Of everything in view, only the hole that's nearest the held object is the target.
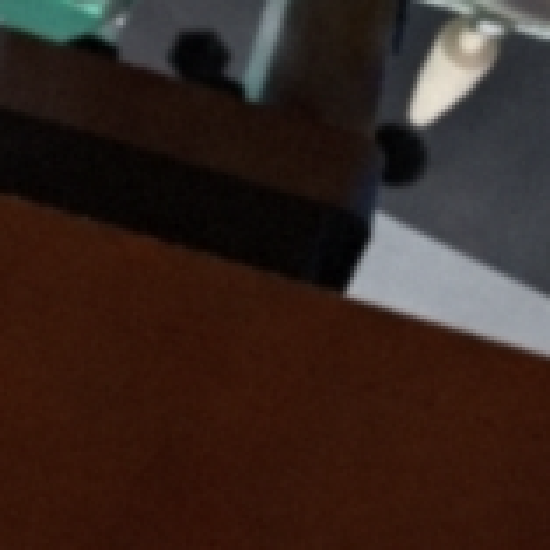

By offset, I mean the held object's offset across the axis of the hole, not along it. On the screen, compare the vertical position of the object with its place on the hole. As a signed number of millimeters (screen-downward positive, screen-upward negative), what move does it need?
+2 mm

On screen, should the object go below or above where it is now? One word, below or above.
below

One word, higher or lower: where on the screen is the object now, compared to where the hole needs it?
higher

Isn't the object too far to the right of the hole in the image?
Yes

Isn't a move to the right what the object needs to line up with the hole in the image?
No

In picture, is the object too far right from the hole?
Yes
